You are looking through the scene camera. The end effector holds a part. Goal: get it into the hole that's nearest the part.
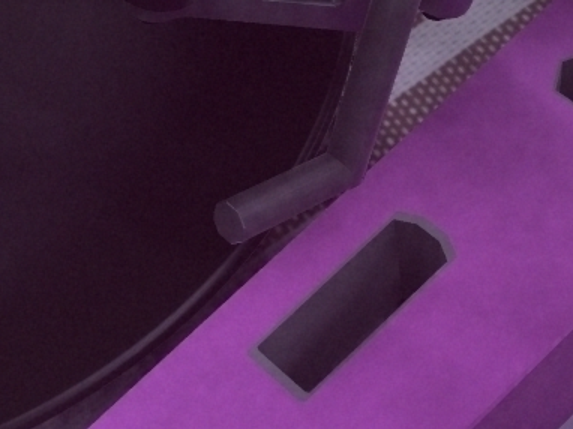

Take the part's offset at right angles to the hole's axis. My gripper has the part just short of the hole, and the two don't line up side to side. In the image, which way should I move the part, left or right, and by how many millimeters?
Right, 7 mm
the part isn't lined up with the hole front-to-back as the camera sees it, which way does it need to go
forward, toward the camera
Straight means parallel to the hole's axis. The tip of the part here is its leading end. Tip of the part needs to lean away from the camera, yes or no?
Yes
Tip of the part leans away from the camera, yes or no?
No
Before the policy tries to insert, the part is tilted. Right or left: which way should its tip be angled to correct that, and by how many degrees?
Right, 22 degrees
